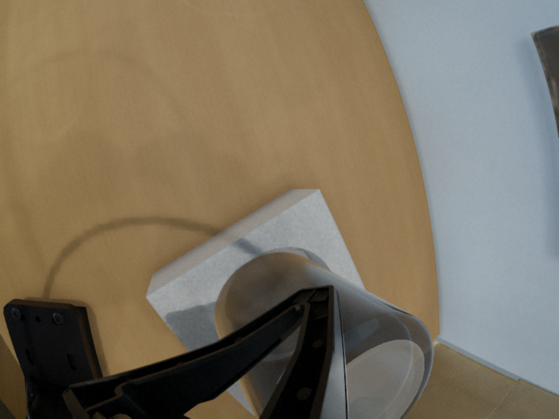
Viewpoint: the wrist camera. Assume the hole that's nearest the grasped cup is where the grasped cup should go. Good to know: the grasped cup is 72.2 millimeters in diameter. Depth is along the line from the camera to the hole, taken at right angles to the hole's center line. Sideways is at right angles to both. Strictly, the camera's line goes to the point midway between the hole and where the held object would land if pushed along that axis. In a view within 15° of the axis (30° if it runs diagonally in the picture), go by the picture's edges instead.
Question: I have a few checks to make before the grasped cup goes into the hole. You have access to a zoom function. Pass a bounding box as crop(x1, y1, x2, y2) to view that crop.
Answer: crop(140, 109, 450, 419)
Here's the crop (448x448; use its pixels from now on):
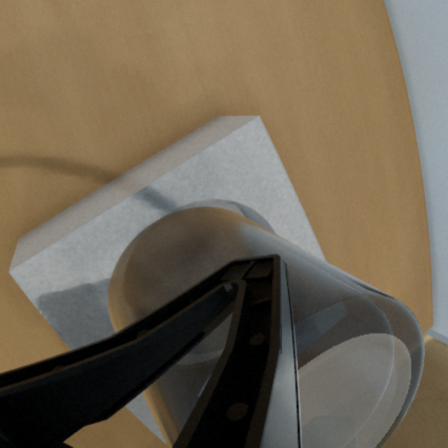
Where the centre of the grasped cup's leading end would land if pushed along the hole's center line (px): (186, 279)
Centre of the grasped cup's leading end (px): (198, 294)

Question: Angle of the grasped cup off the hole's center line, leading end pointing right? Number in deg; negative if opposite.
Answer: -1
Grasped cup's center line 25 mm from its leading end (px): (224, 322)

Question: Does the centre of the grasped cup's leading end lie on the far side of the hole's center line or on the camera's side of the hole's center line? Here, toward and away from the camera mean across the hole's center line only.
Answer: Camera's side

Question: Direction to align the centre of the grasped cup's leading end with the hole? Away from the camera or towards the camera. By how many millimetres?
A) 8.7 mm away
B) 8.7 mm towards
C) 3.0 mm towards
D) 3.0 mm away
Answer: A
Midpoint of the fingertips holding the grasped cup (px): (304, 361)
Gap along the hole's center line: 15.9 mm
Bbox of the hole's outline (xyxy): [123, 199, 282, 354]
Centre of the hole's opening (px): (209, 282)
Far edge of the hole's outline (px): (252, 330)
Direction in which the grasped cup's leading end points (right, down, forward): [-0.36, -0.06, 0.93]
